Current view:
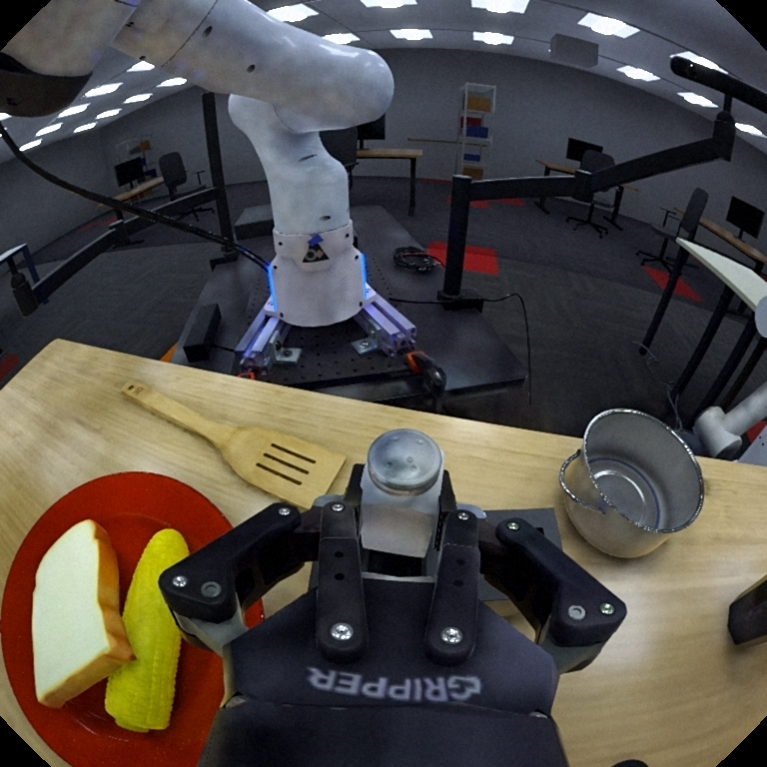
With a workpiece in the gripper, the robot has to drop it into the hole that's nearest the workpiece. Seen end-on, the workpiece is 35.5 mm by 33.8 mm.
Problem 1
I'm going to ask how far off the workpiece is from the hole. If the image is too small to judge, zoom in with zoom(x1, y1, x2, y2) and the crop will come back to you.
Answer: zoom(270, 400, 480, 610)
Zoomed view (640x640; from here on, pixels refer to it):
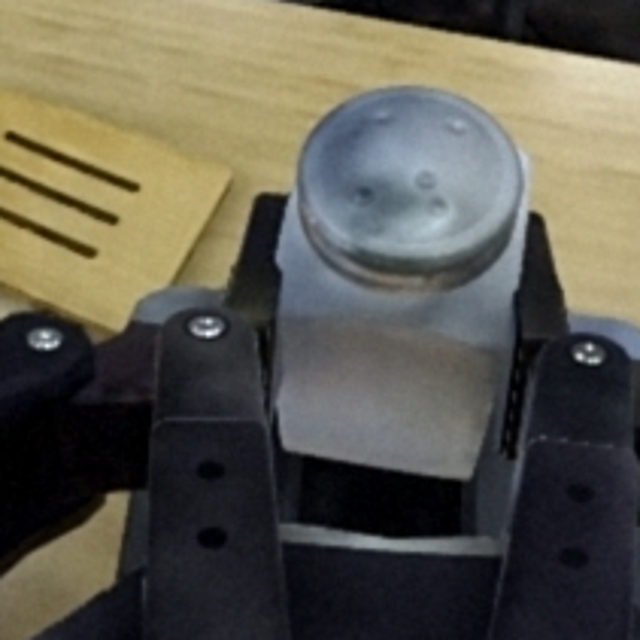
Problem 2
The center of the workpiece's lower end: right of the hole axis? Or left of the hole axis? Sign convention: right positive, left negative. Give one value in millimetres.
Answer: 0.3
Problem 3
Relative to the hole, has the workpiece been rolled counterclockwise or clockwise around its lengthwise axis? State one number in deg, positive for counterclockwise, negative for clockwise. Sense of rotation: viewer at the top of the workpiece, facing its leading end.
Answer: -7
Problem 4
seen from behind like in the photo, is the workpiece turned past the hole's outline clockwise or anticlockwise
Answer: clockwise
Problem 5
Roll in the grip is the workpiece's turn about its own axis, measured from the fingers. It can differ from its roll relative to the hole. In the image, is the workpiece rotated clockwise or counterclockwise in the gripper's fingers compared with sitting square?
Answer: clockwise
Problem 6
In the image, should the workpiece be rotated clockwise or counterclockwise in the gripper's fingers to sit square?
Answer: counterclockwise
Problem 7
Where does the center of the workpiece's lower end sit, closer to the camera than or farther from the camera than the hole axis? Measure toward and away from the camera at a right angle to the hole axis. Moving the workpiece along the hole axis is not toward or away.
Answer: farther
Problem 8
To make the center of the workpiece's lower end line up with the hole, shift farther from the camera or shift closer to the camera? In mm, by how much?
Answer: closer, 16.6 mm
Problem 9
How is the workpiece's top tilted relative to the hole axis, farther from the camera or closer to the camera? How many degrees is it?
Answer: 0°
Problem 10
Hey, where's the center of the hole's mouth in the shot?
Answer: [382, 478]
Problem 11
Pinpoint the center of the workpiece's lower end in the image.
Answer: [392, 380]
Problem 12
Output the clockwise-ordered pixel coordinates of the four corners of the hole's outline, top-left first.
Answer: [297, 386], [477, 394], [476, 573], [279, 564]
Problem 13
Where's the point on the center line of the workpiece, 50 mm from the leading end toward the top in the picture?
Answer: [405, 235]
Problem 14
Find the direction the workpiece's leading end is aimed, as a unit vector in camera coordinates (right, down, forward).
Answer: [0.00, 0.75, 0.66]
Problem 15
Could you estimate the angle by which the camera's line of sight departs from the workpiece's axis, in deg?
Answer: 25°
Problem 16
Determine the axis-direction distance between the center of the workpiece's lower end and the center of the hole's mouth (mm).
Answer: 8.2 mm
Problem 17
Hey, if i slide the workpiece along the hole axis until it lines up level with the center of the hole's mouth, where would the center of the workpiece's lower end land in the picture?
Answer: [391, 398]
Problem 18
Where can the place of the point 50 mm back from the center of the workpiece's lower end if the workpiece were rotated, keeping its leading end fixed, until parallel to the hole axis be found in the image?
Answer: [404, 234]
